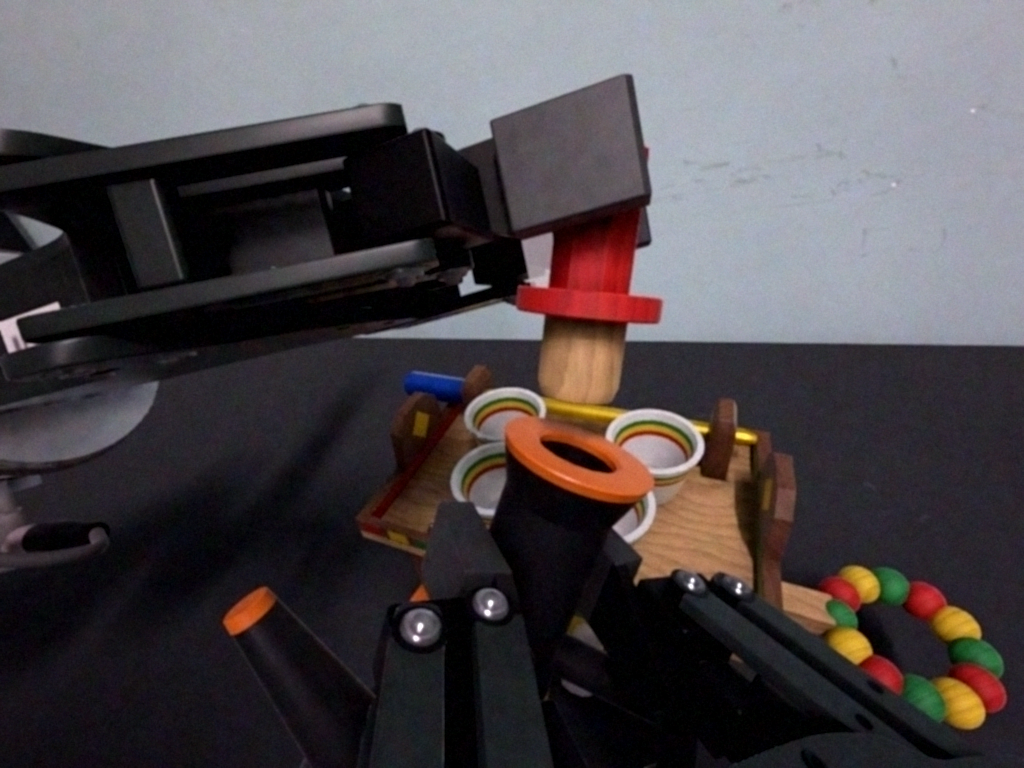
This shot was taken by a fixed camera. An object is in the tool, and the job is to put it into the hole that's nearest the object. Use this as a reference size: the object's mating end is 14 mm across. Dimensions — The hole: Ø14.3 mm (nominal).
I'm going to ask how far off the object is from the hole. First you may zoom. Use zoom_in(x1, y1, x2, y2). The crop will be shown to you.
zoom_in(350, 120, 740, 510)
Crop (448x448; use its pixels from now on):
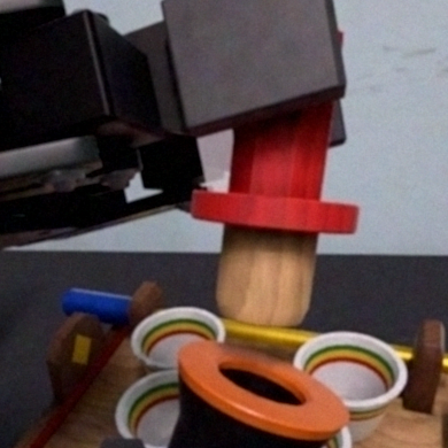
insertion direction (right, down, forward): [-0.31, 0.92, 0.24]

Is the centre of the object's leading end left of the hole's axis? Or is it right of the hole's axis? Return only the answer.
left
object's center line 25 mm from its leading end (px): (280, 147)
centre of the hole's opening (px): (263, 378)
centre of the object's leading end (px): (259, 317)

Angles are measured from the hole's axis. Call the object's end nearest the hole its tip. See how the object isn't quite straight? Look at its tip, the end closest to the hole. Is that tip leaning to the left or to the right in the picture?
Right
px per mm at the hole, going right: 6.5
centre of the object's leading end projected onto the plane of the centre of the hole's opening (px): (240, 368)
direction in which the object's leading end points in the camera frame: [-0.09, 0.97, 0.21]
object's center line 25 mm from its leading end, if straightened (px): (321, 155)
